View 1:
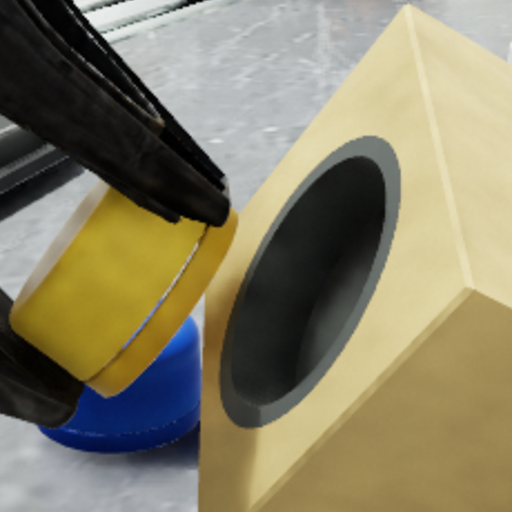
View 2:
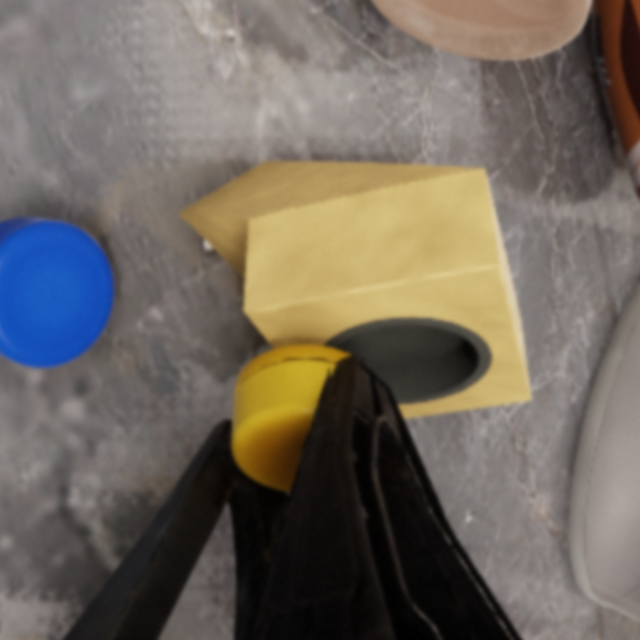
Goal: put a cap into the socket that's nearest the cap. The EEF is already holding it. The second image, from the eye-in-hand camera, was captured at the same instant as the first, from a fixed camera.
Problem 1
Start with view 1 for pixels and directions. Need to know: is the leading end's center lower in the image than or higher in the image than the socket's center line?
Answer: Lower
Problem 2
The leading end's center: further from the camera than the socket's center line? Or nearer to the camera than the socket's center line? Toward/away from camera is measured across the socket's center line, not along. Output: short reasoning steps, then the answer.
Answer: View 1: leading end at (170, 303), socket at (303, 278)
View 2: leading end at (306, 392), socket at (403, 364)
Let g be the gap along the axis, d the offset away from view 1's camera, and s the offset downward in view 1
s ≈ 10.2 mm
In view 1 it looks 14.3 mm out along the axis: 0.92 g + 0.38 d - 0.01 s = 14.3
In view 2 it looks -20.6 mm across the axis (right is positive): -0.74 d - 0.67 s = -20.6
Solving: g = 8.0 mm, d = 18.6 mm
Answer: Further
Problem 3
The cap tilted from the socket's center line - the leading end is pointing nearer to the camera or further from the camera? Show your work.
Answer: If it were straight, the cap would be seen about 72° from end-on
It's seen about 80° from end-on
Its back end leans 80 - 72 = 8° further from the camera, so its leading end points nearer to the camera
Answer: Nearer
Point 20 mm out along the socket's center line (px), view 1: (161, 207)
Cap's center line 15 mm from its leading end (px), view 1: (79, 238)
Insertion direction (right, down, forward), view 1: [0.85, 0.43, 0.30]
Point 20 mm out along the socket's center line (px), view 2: (407, 449)
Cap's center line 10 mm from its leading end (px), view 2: (305, 430)
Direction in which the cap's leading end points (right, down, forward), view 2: [0.00, -0.82, 0.58]
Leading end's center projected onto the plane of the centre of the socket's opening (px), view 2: (306, 359)
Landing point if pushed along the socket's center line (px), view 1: (221, 327)
